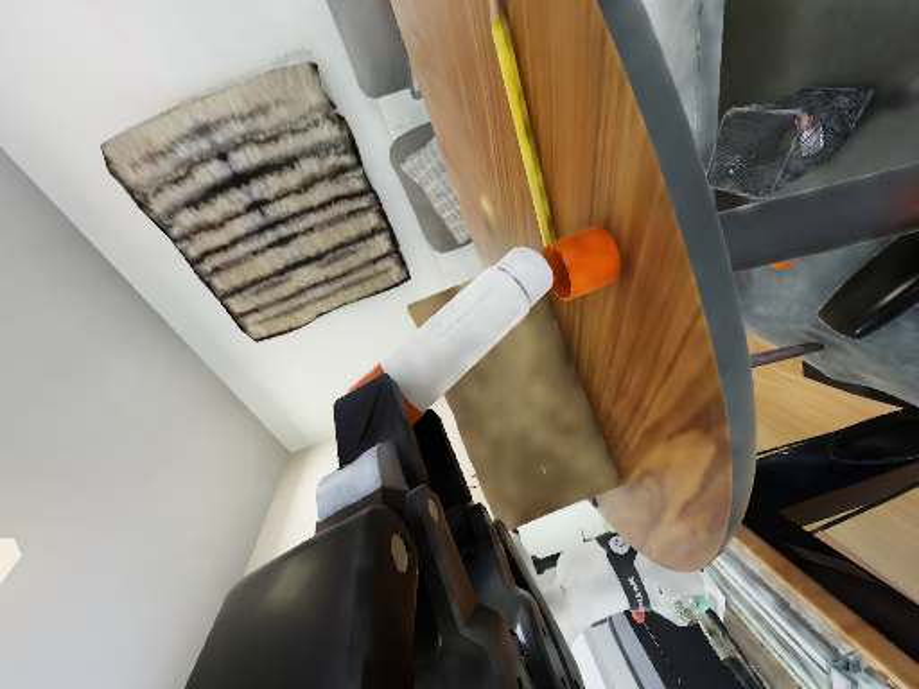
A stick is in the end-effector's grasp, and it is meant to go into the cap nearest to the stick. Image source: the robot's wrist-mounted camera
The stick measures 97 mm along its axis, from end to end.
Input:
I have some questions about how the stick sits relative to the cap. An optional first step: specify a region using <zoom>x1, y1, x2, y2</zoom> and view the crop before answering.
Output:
<zoom>310, 160, 570, 420</zoom>
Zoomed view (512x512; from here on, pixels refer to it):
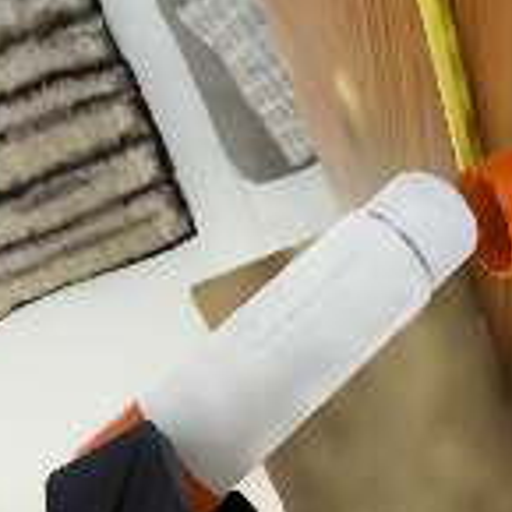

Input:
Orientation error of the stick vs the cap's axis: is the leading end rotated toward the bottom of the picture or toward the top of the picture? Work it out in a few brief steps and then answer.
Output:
Leading end at (440, 209)
50 mm back along its center line: (287, 355)
If it were straight, that would be at (242, 290)
The difference has a component of 74.4 px toward the bottom of the picture
At about 4.42 px/mm, that's 74.4 / 4.42 = 16.8 mm
Its tail end leans asin(16.8 / 50) = 20° that way, so its leading end points toward the top of the picture
Answer: up

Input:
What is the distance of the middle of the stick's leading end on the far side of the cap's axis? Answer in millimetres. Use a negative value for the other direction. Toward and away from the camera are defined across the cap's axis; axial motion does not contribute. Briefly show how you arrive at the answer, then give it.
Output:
Leading end at (440, 209), cap at (484, 223)
Gap along the axis ≈ 8.9 mm
Pushed straight in, it lands at (476, 195)
Its miss has a component of 1.0 px to the near side
Scale that way ≈ 1.72 px/mm
Offset = 1.0 / 1.72 = 0.6 mm
Answer: -0.6

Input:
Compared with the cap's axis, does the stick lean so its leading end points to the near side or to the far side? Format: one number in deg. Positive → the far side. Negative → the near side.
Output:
13

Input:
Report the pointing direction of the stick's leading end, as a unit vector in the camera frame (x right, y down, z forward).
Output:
[0.71, -0.68, 0.16]

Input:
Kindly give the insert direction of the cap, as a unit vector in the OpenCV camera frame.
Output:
[0.93, -0.38, -0.01]

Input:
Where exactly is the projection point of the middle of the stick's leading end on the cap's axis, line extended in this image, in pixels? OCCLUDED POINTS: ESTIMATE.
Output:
(449, 237)
